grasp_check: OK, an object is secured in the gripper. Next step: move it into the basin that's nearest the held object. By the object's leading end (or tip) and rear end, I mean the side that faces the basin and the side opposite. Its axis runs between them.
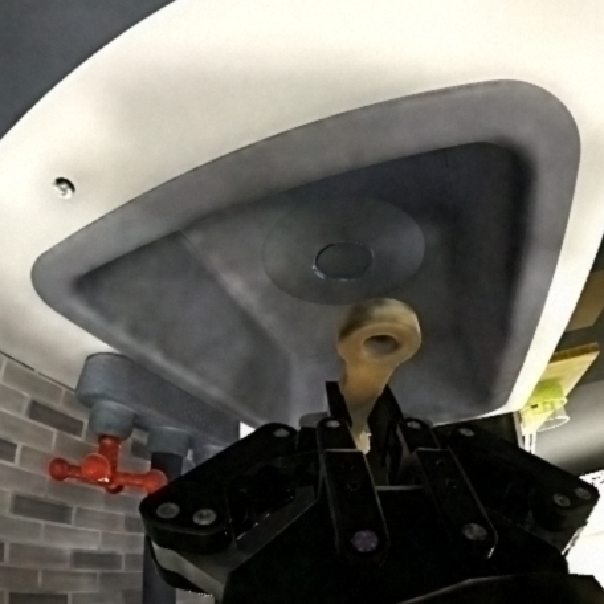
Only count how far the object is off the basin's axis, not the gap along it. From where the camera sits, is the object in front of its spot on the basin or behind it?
behind
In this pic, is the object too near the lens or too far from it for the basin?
Too far
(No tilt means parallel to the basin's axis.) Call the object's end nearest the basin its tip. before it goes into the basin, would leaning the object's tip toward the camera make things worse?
no
